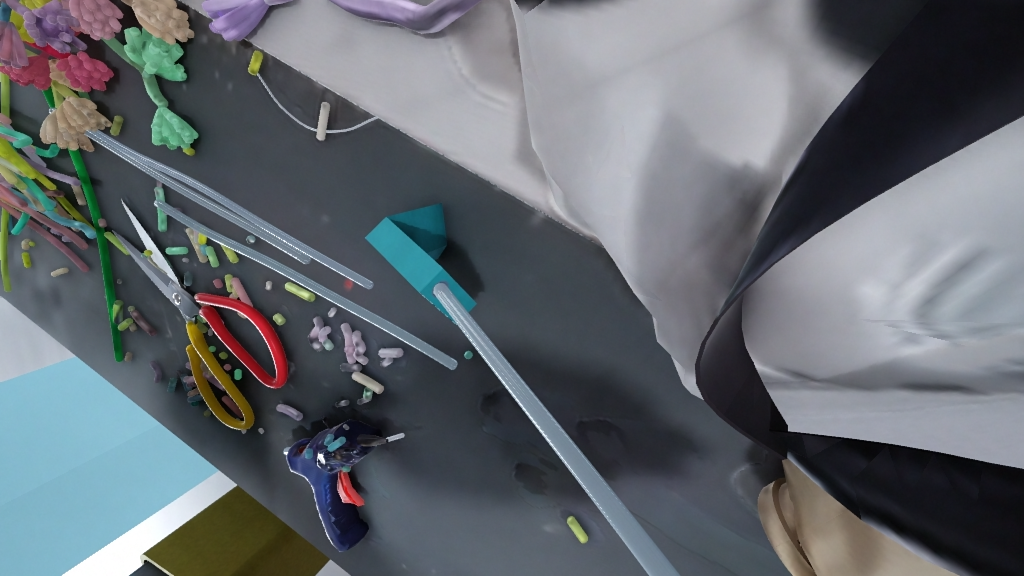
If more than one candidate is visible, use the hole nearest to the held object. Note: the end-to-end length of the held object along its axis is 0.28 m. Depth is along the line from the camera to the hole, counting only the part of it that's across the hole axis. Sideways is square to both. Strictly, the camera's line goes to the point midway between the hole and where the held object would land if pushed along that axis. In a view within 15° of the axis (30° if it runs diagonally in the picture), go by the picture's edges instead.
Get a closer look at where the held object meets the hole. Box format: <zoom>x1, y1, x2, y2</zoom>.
<zoom>390, 240, 490, 340</zoom>
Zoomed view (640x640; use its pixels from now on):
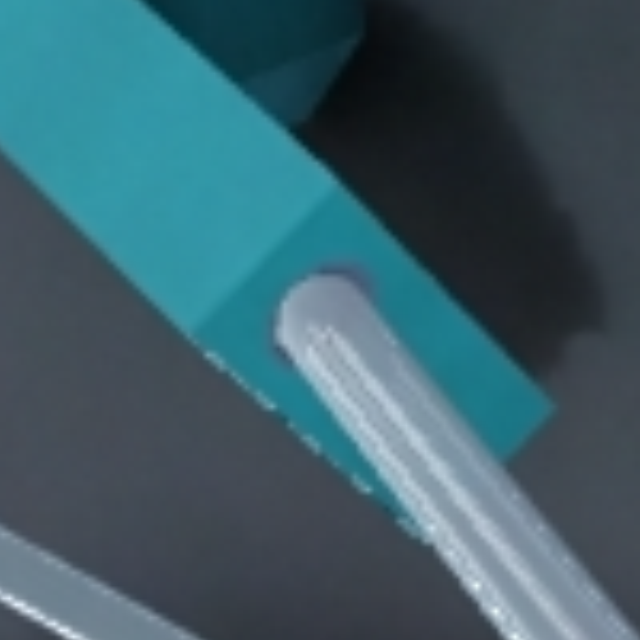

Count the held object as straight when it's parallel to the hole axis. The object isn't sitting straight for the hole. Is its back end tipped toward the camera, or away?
Toward

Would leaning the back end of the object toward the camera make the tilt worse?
Yes

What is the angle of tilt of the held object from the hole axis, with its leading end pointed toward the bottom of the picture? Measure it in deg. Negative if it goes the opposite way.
-6

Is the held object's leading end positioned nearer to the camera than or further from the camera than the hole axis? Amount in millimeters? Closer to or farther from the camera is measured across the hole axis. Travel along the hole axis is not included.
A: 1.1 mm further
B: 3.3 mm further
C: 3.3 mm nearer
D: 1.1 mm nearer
C

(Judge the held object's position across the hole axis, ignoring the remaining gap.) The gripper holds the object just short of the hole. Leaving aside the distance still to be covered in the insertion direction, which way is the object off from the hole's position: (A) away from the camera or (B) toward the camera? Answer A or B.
B
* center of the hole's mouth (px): (322, 315)
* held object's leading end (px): (306, 298)
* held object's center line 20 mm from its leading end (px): (437, 464)
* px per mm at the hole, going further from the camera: 8.9
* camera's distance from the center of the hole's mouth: 21.5 cm
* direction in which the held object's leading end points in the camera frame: [-0.55, -0.57, 0.62]
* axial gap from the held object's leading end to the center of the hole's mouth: 0.7 mm
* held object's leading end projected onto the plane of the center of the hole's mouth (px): (301, 293)
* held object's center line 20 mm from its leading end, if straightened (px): (466, 451)
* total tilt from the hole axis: 7°
